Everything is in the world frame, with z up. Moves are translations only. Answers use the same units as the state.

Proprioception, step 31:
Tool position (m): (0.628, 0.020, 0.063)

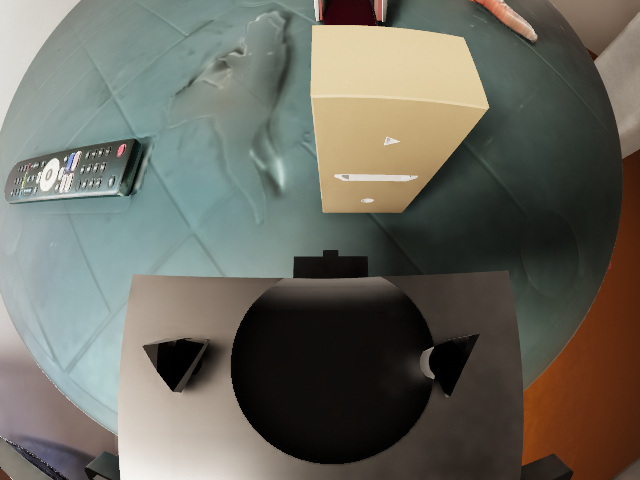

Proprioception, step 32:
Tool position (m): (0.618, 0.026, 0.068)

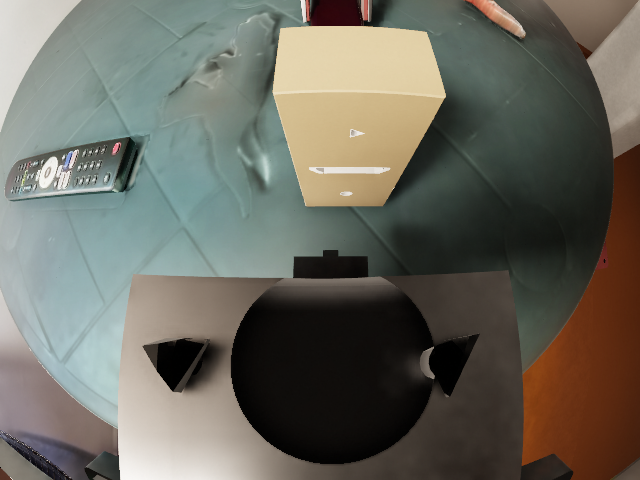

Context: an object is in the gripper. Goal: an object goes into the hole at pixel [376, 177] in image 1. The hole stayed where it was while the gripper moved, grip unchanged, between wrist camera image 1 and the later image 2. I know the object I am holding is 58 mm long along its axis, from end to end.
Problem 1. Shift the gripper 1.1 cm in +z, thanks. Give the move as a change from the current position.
(0.000, 0.000, 0.011)
